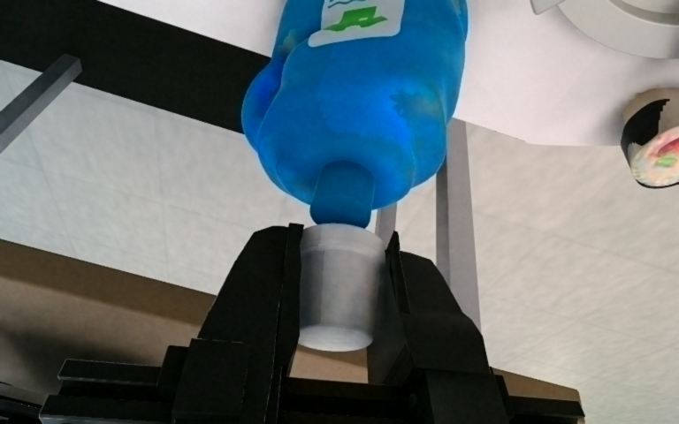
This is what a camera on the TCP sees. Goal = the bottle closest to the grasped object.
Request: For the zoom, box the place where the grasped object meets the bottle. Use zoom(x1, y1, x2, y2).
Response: zoom(190, 160, 410, 380)
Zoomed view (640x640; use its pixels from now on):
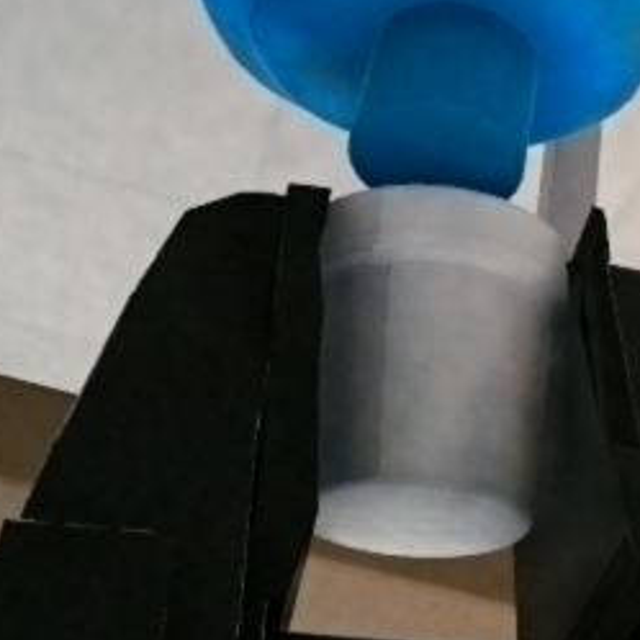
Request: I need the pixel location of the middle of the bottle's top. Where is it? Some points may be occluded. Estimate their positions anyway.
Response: [434, 165]
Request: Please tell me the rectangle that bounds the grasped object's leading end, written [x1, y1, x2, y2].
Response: [290, 180, 569, 319]
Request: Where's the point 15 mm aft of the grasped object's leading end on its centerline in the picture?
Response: [419, 415]
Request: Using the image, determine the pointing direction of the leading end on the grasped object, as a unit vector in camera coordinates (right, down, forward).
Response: [0.05, -0.83, 0.56]
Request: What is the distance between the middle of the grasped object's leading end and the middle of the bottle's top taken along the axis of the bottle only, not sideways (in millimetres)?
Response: 3.5
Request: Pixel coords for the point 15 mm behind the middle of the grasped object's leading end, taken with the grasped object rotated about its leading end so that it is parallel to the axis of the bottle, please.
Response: [402, 405]
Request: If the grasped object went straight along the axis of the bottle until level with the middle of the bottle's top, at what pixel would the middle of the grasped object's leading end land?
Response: [435, 225]
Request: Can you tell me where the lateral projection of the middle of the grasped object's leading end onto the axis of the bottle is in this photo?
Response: [428, 197]
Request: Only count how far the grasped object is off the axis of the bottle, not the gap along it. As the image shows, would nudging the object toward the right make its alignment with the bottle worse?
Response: Yes
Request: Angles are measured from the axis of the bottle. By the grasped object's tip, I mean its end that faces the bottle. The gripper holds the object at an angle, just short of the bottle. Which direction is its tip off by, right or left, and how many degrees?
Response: Left, 6 degrees
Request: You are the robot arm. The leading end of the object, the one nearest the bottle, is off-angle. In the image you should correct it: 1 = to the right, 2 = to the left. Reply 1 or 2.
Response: 1
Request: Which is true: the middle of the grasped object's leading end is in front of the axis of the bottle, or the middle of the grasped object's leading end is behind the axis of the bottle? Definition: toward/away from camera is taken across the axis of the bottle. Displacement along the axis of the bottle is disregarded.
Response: Behind
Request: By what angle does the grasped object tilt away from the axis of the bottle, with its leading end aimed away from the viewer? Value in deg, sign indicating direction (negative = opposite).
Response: -6
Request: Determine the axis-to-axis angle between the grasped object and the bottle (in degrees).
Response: 8
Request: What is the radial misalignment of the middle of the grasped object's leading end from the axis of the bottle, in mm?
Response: 8.5
